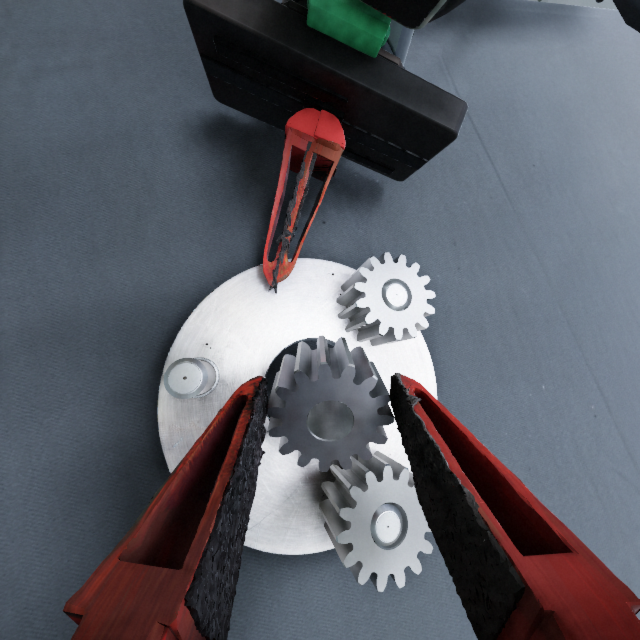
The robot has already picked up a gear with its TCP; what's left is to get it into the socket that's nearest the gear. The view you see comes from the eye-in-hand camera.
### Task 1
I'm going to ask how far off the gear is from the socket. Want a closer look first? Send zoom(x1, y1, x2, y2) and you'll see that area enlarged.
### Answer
zoom(180, 250, 430, 500)
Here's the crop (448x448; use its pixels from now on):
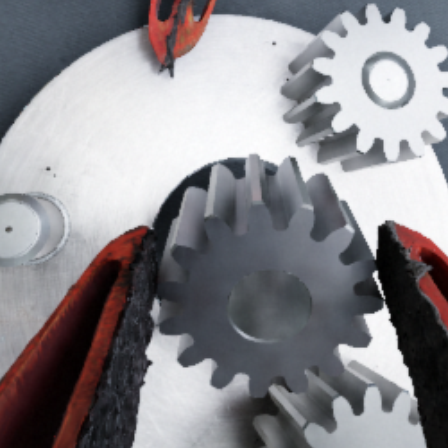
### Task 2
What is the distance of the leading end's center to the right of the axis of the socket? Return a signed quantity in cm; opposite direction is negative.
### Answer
-0.04
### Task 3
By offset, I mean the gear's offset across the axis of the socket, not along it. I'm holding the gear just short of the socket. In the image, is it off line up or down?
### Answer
up
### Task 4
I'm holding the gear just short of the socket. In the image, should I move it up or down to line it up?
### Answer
down
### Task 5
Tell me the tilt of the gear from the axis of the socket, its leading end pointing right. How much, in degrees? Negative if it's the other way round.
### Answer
12
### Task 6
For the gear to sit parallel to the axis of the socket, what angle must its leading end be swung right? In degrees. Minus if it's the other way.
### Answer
-12
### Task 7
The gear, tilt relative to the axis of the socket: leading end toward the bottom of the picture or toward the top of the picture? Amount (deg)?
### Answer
up, 28 degrees
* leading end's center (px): (262, 237)
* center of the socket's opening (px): (244, 250)
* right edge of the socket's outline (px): (330, 249)
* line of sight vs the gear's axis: 30 degrees
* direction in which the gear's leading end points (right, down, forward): [-0.03, -0.28, 0.96]
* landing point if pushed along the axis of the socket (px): (242, 235)
